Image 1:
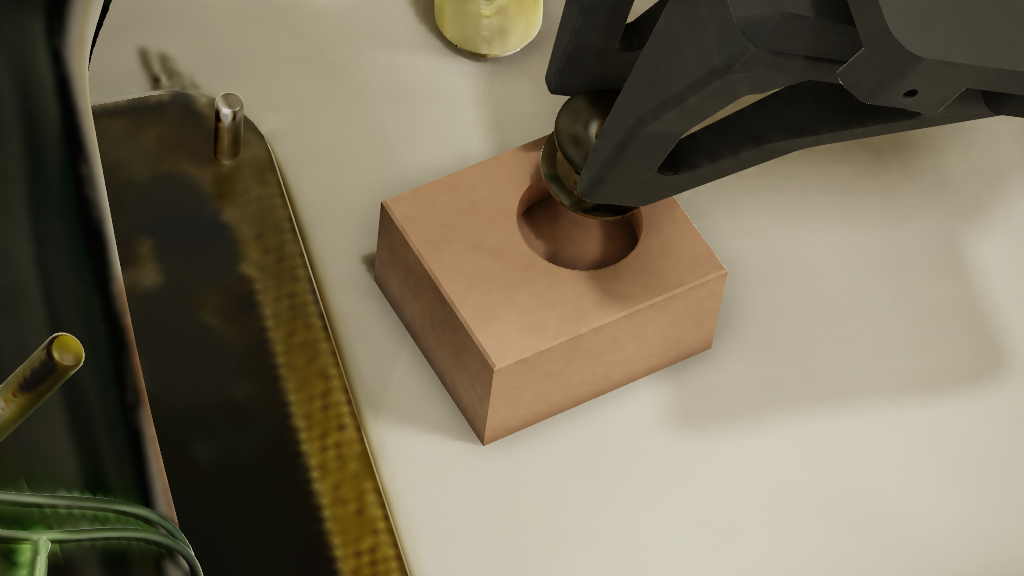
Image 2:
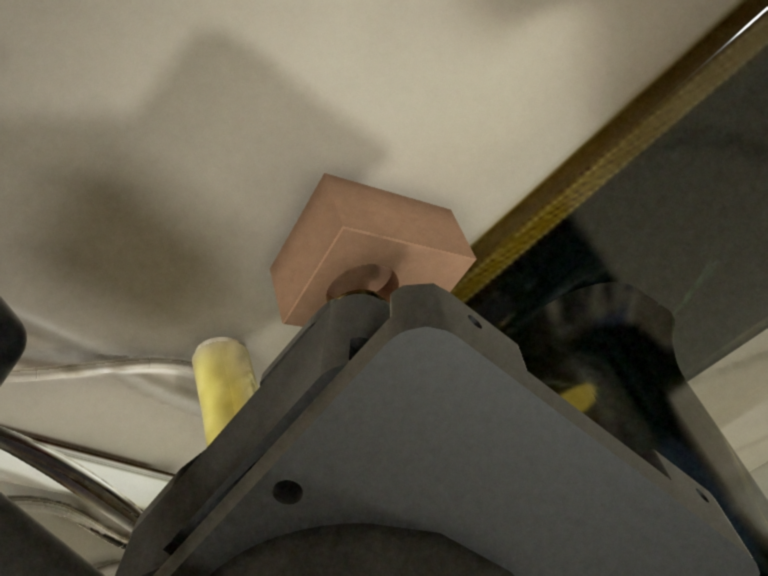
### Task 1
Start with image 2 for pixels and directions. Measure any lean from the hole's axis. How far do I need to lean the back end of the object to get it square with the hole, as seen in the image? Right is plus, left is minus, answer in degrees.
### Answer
-3°

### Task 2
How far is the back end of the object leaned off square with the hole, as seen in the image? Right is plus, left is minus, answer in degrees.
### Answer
3°

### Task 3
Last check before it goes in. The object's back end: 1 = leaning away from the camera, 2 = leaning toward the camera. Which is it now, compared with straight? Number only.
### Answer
2

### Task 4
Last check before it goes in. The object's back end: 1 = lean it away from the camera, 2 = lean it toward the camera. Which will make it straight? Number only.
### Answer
1

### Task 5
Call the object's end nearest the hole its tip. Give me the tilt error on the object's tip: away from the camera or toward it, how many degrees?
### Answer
Away from the camera, 10°

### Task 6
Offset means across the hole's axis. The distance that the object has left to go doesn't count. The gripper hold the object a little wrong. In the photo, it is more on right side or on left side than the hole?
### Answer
Left side

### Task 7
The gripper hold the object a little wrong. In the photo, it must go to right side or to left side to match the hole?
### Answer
Right side

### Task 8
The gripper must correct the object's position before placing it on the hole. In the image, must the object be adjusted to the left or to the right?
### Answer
To the right
